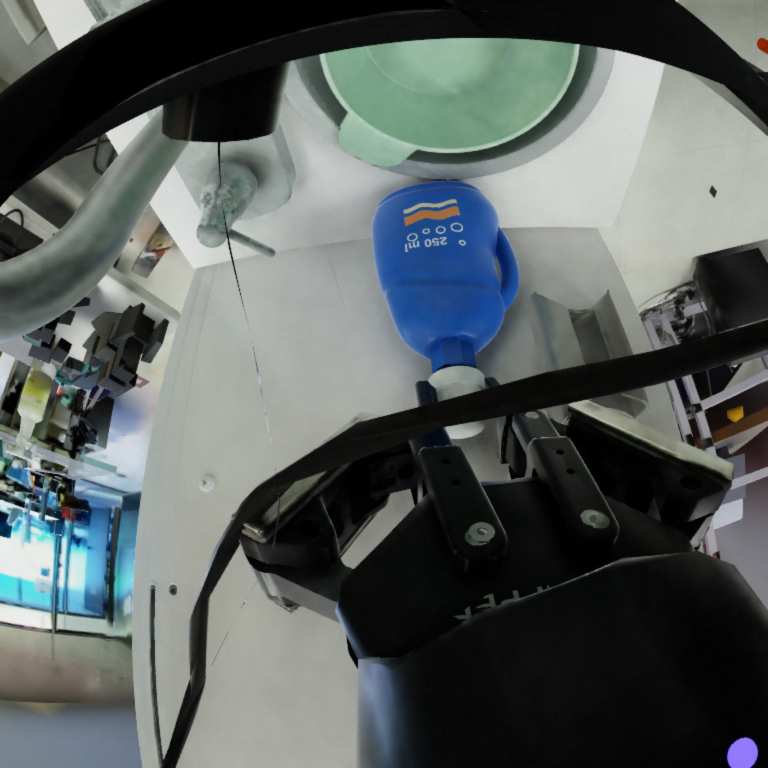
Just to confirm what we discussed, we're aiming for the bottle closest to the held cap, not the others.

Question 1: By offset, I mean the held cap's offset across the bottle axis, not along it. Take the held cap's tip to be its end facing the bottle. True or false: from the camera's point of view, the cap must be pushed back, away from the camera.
False

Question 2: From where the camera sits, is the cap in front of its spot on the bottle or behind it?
behind

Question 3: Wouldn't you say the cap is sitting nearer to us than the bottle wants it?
No

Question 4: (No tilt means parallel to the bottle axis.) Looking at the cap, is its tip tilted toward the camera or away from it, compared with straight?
away

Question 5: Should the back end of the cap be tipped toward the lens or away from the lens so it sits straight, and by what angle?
Away from the lens, 4°
